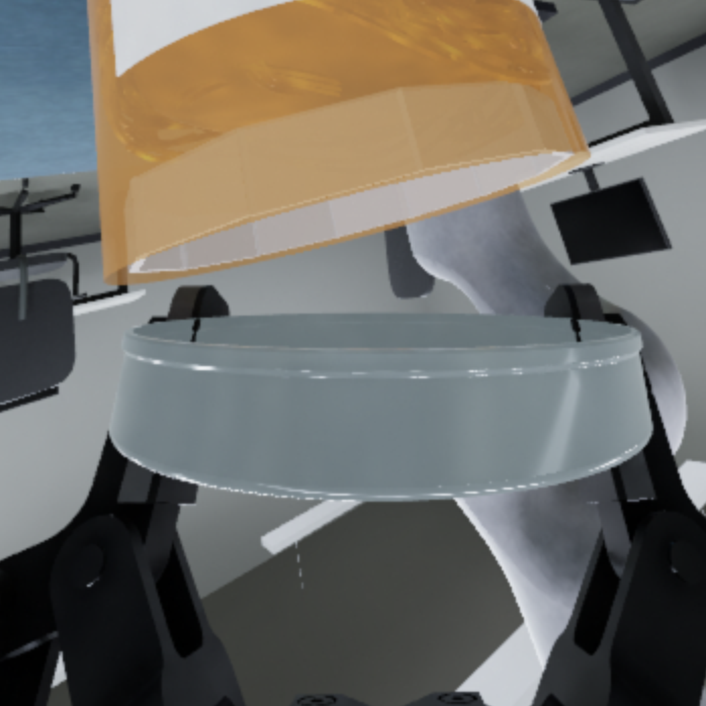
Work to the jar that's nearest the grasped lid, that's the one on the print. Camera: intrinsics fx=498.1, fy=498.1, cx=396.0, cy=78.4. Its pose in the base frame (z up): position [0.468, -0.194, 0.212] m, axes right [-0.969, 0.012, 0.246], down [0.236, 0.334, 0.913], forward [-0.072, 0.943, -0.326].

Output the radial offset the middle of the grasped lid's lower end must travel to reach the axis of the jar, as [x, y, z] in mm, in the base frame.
[-0.8, -5.7, 0.0]

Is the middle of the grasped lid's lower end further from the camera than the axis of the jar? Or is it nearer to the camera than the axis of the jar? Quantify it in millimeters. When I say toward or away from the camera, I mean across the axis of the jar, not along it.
Unclear from this view: somewhere between 5.0 mm nearer and 13.0 mm further. I'd look again from closer, or from another side.

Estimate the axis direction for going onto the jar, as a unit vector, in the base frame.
[0.00, 0.00, -1.00]

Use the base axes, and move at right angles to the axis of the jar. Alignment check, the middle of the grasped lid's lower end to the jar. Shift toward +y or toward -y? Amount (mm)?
Can't tell exactly from this view: somewhere between 12.0 mm -y and 4.0 mm +y. I'd look again from closer, or from another side.

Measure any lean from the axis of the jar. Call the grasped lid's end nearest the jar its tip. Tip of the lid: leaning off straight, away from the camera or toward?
Away

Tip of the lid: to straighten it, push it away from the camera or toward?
Toward
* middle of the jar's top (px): (363, 217)
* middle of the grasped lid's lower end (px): (384, 323)
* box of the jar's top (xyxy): [129, 152, 568, 272]
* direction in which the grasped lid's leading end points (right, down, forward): [0.00, -0.92, 0.39]
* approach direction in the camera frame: [-0.25, -0.91, 0.33]
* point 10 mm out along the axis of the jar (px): (376, 273)
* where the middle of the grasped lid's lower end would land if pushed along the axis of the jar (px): (361, 220)
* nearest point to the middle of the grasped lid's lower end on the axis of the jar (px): (387, 326)
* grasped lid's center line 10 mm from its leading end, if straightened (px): (398, 384)
